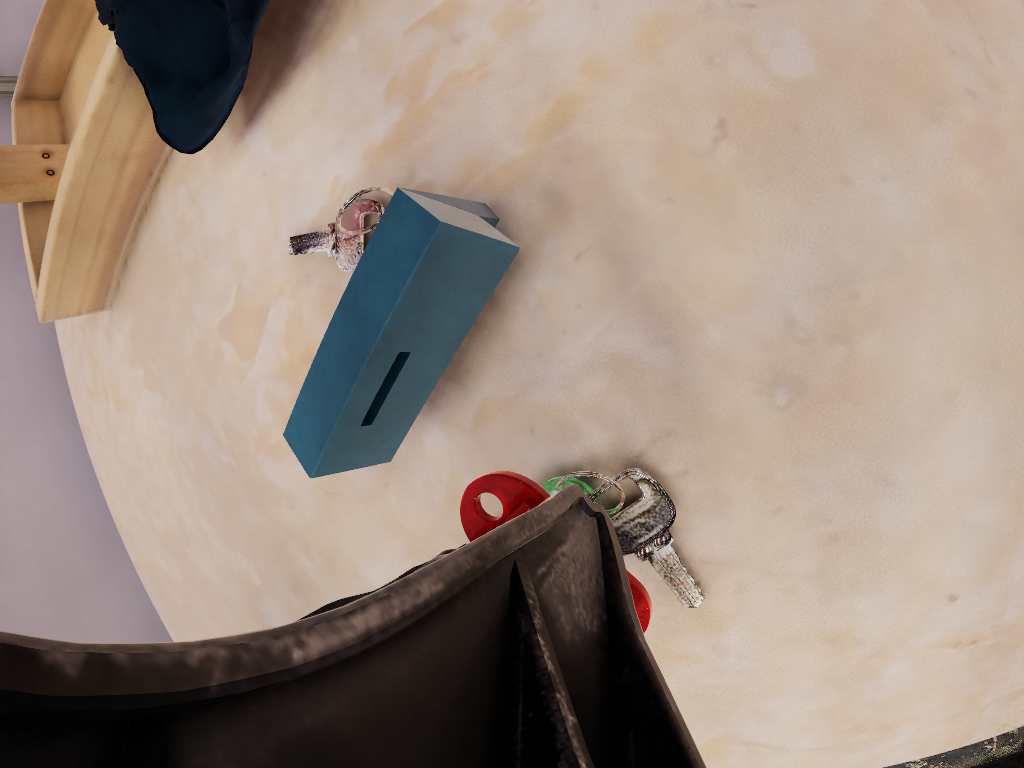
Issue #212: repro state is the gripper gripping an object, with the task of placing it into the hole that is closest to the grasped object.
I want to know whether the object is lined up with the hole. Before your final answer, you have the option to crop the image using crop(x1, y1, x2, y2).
crop(250, 300, 550, 600)
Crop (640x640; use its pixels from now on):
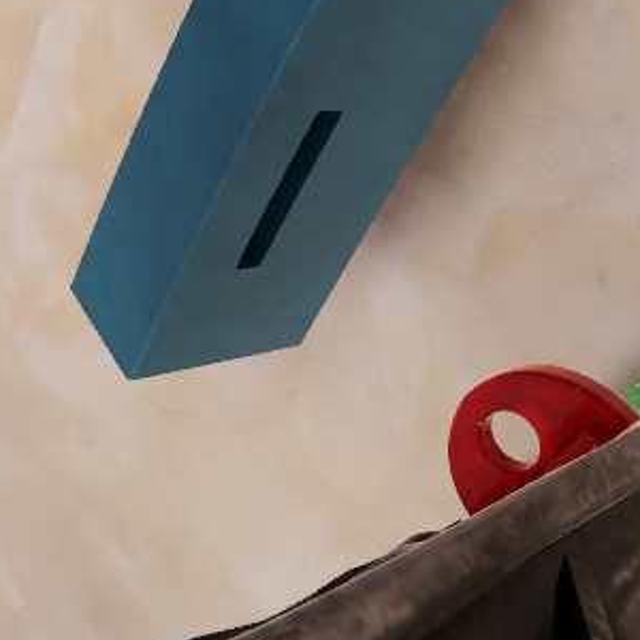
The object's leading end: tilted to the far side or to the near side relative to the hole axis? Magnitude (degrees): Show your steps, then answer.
If it were straight, the object would be seen about 72° from end-on
It's seen about 83° from end-on
Its rear end leans 83 - 72 = 11° to the far side, so its leading end points to the near side
So: near side, 11°
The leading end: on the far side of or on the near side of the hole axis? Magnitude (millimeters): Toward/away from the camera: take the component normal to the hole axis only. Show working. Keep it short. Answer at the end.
Leading end at (470, 391), hole at (286, 193)
Gap along the axis ≈ 32.8 mm
Pushed straight in, it lands at (287, 177)
Its miss has a component of 11.3 px to the near side
Scale that way ≈ 4.79 px/mm
Offset = 11.3 / 4.79 = 2.4 mm
So: near side, 2.4 mm
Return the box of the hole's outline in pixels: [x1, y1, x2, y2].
[234, 110, 344, 270]
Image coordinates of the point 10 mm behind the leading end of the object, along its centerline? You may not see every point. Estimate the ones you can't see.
(541, 463)
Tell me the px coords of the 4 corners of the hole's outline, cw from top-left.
(318, 110), (344, 110), (259, 266), (234, 270)
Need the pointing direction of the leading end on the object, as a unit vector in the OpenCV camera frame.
[-0.71, -0.68, 0.19]
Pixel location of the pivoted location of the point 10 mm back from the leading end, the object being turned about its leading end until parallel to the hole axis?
(536, 465)
